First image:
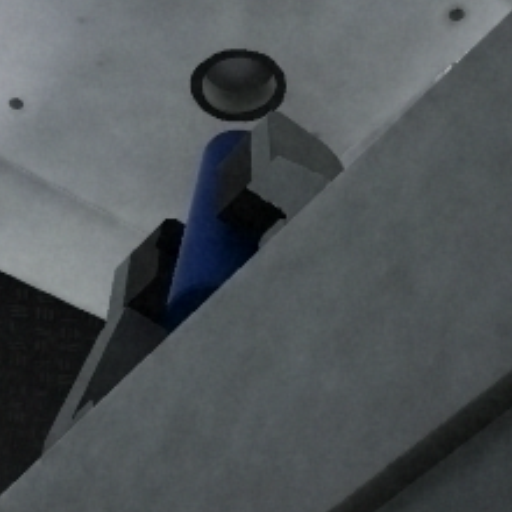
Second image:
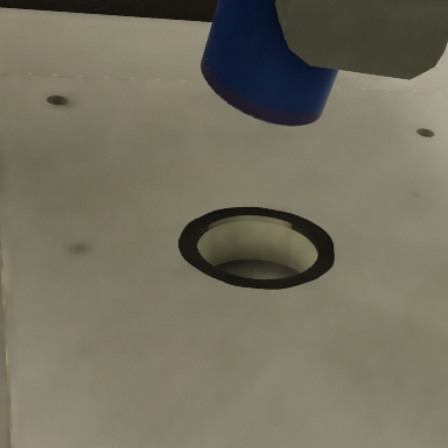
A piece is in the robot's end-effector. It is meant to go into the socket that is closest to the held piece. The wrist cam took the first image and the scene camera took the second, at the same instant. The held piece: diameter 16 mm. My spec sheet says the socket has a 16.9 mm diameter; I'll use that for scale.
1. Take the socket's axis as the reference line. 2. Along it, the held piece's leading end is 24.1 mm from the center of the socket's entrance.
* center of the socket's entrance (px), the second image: (258, 246)
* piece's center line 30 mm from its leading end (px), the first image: (226, 251)
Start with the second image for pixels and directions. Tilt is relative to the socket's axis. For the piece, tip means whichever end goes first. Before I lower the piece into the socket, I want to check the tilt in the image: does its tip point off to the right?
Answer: No
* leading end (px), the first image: (240, 162)
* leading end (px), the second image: (262, 89)
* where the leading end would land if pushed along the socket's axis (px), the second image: (257, 246)
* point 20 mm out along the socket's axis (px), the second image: (262, 118)
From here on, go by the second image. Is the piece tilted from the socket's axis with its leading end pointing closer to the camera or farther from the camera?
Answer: farther
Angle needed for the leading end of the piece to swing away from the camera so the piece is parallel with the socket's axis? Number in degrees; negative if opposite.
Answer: -6
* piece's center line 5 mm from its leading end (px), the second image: (273, 56)
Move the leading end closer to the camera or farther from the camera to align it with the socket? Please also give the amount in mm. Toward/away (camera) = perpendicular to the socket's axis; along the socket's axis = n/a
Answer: 0.0 mm
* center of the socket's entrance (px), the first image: (239, 86)
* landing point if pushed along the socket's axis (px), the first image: (239, 87)
